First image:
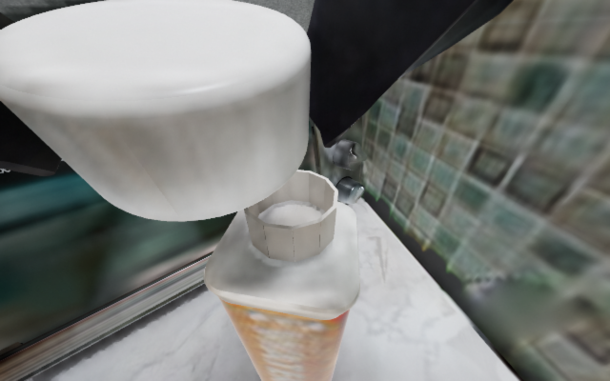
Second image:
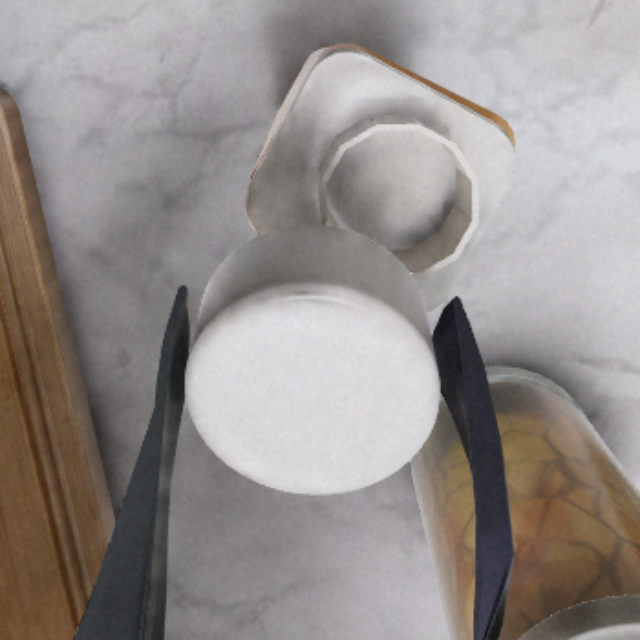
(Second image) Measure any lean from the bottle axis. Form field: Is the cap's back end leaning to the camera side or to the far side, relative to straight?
The back end leans 15° to the far side.
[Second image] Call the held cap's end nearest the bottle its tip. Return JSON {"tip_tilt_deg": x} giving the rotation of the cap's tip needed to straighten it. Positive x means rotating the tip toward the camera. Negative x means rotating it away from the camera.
{"tip_tilt_deg": -15}
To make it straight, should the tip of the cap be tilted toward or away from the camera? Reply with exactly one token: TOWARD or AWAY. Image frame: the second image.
AWAY
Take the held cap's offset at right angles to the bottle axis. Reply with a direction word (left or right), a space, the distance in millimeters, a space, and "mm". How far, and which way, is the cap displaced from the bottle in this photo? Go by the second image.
left 23.3 mm
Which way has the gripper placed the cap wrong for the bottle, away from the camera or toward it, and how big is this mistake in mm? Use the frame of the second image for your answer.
Away from the camera, 9.4 mm.
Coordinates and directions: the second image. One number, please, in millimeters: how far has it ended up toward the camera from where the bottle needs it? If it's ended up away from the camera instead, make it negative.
-9.4 mm
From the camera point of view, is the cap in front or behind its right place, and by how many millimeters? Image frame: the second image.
Behind, 9.4 mm
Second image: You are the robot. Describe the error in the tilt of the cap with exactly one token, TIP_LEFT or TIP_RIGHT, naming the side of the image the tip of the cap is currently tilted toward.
TIP_RIGHT
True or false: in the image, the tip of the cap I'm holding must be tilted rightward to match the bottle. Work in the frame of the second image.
False
